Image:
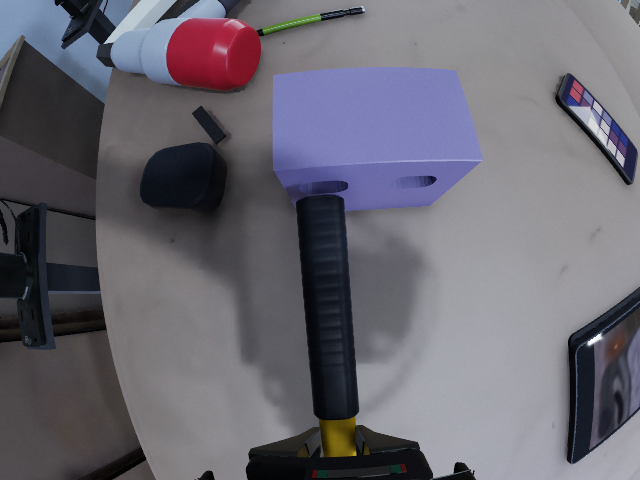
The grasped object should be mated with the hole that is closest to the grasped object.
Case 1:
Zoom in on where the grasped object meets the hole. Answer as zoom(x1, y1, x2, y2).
zoom(210, 120, 430, 340)
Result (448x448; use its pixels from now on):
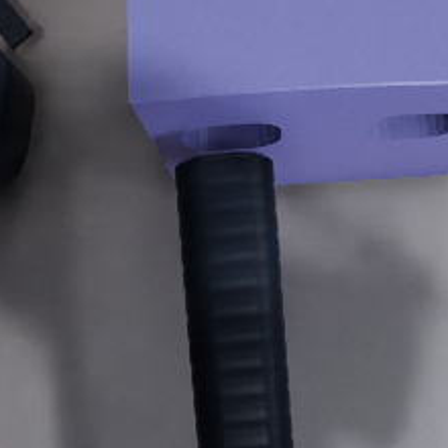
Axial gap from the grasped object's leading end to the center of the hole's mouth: 7.8 mm
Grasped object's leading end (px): (223, 160)
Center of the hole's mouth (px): (232, 138)
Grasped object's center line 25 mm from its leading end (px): (230, 244)
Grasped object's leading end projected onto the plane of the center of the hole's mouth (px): (221, 135)
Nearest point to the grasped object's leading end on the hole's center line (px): (234, 162)
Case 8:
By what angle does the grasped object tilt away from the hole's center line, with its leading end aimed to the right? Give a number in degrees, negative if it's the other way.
-1
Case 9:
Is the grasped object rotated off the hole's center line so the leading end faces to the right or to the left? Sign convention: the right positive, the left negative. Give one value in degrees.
-1
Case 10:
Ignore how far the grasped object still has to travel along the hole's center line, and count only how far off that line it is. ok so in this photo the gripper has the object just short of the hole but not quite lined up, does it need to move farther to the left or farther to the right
farther to the right
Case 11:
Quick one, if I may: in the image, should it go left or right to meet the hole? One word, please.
right
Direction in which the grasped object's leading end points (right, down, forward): [-0.08, -0.99, 0.11]
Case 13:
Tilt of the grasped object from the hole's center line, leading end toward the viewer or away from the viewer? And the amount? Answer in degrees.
2 degrees toward
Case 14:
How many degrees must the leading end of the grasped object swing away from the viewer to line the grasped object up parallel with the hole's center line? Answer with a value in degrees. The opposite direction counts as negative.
2
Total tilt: 2 degrees
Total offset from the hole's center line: 4.6 mm
